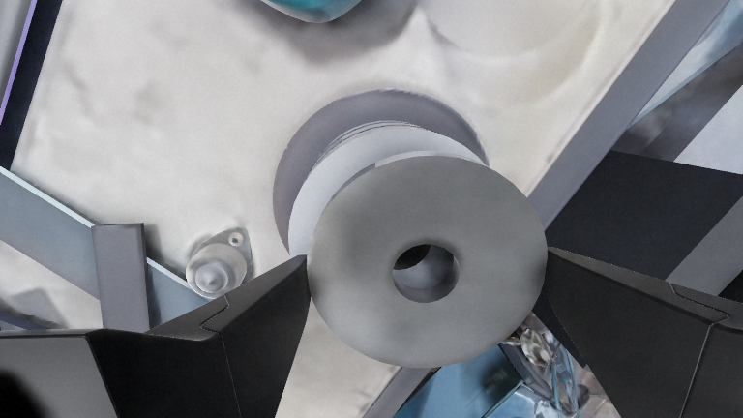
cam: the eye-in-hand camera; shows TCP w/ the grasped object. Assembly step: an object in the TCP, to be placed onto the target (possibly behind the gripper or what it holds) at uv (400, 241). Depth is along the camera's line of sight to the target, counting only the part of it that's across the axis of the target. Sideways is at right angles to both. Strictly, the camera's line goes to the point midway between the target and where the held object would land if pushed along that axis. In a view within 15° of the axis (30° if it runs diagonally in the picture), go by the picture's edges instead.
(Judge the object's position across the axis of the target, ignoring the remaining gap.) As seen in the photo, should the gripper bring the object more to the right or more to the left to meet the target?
It should bring it more to the left.
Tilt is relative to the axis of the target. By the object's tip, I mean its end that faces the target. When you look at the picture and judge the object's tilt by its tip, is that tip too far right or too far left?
The tip is too far right.
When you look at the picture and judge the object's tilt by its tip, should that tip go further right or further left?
The tip should go further left.
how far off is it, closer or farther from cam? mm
farther, 8.2 mm
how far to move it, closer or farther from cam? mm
closer, 8.2 mm
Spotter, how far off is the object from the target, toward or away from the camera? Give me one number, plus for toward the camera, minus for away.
-8.2 mm
